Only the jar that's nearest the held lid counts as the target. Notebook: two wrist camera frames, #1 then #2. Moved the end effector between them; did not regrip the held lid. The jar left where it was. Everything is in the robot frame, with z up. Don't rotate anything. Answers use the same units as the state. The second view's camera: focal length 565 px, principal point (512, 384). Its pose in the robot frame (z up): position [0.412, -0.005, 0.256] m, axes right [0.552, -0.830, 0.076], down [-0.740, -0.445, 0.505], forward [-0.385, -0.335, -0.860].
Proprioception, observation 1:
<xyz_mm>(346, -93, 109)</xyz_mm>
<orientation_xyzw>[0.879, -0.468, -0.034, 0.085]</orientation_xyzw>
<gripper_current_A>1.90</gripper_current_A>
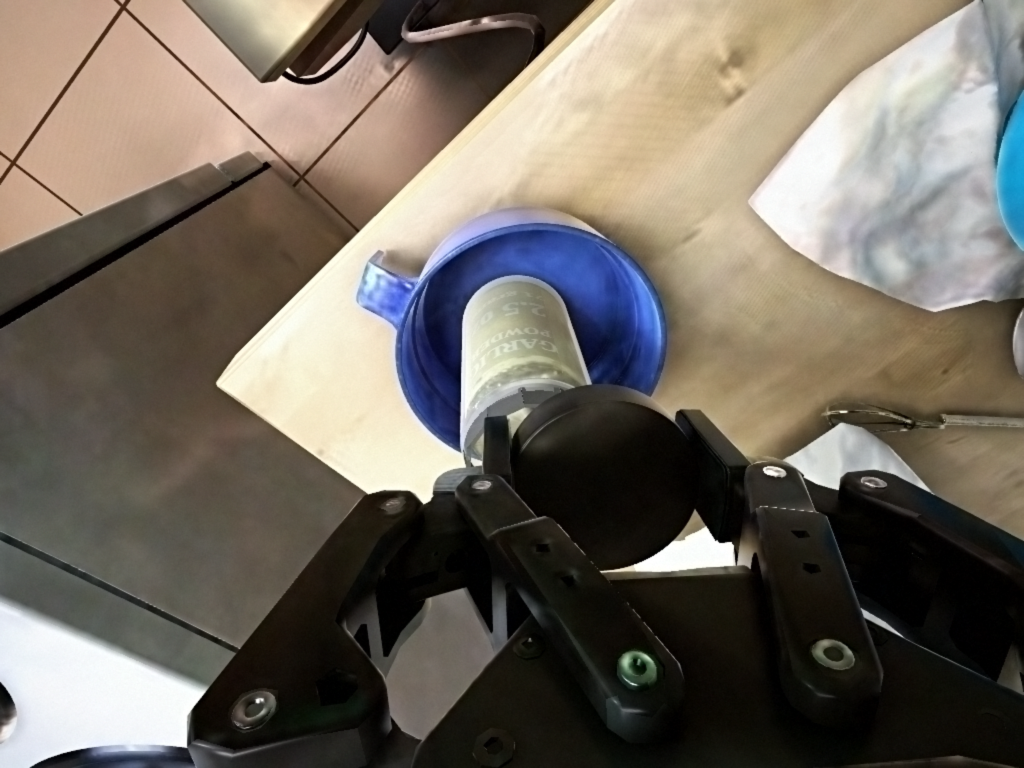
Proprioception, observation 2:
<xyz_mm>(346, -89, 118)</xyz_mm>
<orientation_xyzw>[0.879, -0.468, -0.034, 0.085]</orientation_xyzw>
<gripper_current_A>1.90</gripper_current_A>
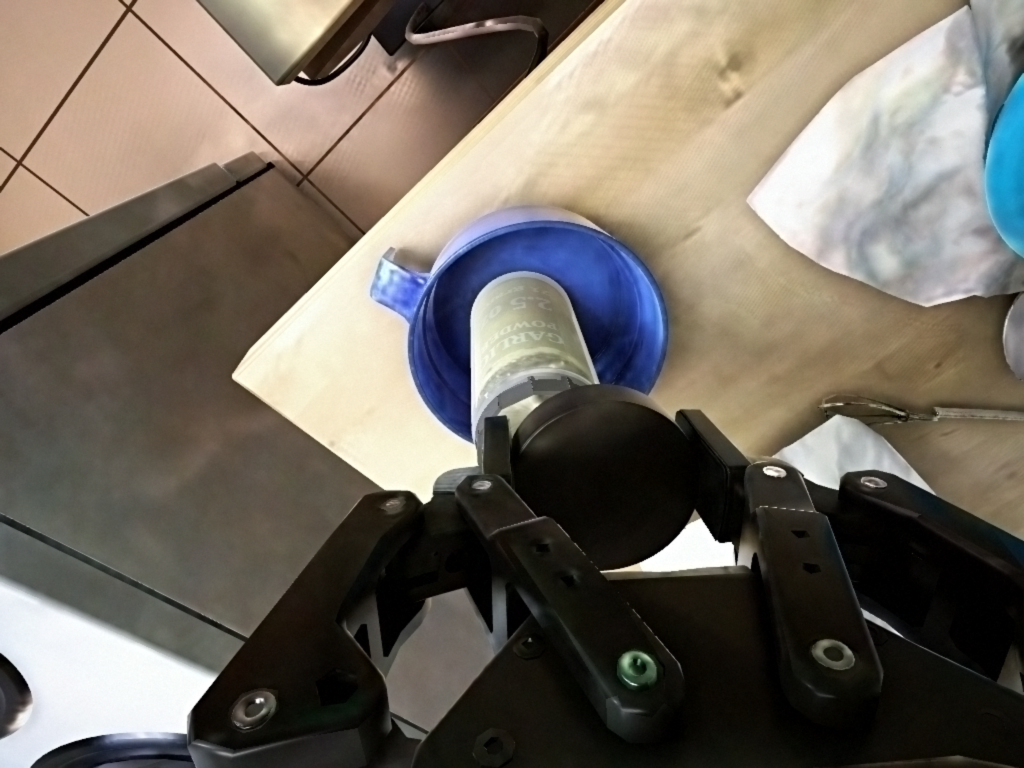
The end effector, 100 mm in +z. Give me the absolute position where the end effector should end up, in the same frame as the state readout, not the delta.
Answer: (346, -89, 218)
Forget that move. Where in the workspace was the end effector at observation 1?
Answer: (346, -93, 109)
